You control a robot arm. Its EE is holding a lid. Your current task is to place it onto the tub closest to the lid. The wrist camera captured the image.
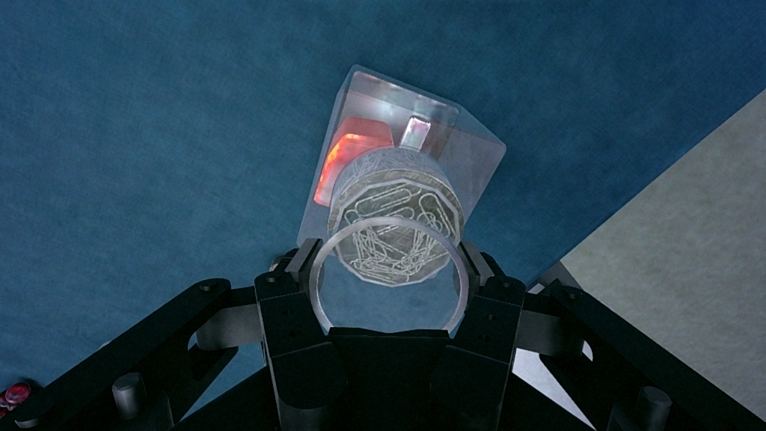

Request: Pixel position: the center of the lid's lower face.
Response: [388, 277]

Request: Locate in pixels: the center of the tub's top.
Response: [397, 238]

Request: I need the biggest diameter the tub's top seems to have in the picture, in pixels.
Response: 127 px

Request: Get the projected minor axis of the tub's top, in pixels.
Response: 105 px

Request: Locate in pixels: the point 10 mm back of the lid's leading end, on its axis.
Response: [388, 289]

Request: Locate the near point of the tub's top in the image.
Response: [391, 179]

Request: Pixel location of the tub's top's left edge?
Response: [332, 245]

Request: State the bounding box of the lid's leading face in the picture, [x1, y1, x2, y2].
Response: [315, 207, 462, 337]

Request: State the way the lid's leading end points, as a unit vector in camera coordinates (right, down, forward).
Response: [0.02, -0.33, 0.95]

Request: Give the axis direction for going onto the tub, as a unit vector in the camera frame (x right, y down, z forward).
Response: [-0.04, -0.50, 0.86]

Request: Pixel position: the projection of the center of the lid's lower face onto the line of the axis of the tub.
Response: [398, 252]

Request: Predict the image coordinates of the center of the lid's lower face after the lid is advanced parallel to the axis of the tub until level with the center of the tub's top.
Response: [387, 261]

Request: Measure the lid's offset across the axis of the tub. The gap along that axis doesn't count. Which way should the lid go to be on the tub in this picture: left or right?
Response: right

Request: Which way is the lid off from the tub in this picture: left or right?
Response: left

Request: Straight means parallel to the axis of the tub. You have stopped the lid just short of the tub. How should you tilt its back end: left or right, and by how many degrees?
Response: Right, 2°

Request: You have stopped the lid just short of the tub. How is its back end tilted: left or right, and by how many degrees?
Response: Left, 2°

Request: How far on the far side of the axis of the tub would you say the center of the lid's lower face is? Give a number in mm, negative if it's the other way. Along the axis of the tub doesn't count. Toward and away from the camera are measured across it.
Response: 11.9

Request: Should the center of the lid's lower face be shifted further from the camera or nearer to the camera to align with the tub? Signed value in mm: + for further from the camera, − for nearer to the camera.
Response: -11.9

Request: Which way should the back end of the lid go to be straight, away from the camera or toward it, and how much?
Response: Away from the camera, 11 degrees.

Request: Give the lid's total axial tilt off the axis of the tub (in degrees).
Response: 12 degrees
